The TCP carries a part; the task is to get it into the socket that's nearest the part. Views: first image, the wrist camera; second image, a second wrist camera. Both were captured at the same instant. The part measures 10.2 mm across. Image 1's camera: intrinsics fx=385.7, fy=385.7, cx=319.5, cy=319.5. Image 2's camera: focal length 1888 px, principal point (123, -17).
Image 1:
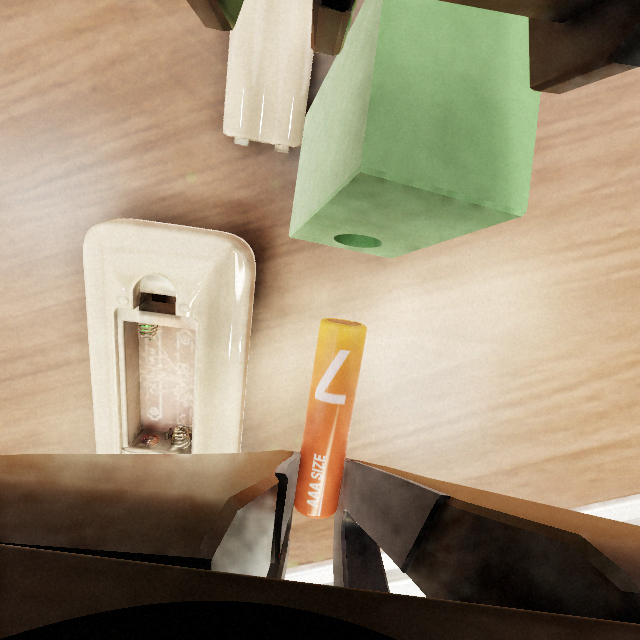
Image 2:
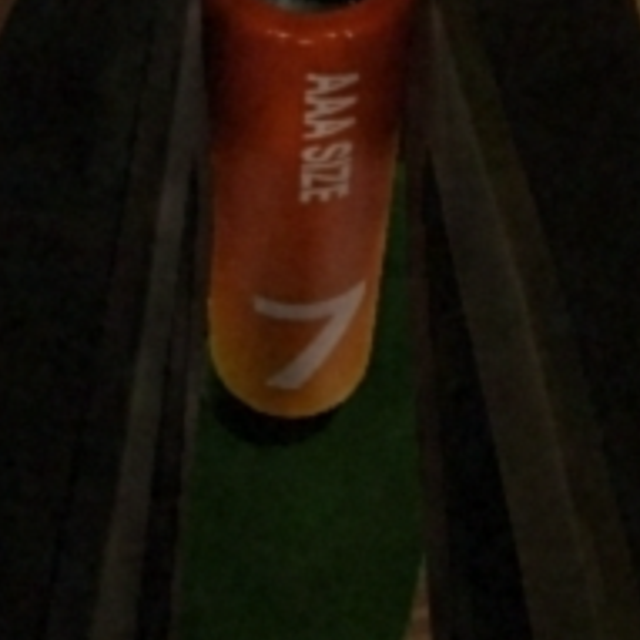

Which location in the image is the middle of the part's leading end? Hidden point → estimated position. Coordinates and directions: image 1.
(344, 322)
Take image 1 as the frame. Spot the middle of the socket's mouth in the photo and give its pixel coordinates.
(357, 241)
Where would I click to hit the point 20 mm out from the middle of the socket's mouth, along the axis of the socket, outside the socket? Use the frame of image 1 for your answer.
(346, 330)
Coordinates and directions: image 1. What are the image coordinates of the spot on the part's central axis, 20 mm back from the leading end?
(329, 410)
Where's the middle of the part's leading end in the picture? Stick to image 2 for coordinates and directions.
(289, 345)
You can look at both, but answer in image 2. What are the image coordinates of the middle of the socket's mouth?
(272, 371)
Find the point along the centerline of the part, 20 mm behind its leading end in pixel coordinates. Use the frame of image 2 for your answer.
(297, 192)
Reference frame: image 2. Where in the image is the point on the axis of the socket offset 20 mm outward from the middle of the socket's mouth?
(275, 294)
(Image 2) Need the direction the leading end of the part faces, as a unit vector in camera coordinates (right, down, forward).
[0.05, 0.58, 0.81]
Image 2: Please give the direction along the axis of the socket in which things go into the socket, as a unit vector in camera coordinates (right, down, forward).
[0.06, 0.43, 0.90]
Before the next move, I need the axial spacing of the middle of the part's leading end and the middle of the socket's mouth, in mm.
18.4
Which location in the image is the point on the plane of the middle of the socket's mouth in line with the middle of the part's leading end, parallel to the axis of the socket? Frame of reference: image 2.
(285, 410)
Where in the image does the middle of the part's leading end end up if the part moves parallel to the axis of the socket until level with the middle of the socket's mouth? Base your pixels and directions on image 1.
(355, 237)
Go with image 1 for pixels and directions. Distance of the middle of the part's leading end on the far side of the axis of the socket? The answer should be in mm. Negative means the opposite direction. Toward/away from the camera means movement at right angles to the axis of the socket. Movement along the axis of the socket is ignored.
-3.0
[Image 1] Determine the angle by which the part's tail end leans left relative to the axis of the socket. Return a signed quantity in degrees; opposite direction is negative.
+1
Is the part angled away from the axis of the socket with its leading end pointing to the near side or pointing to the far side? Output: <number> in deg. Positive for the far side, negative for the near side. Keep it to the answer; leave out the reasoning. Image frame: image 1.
-10
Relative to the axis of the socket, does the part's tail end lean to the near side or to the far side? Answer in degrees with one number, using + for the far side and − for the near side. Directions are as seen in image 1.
+10
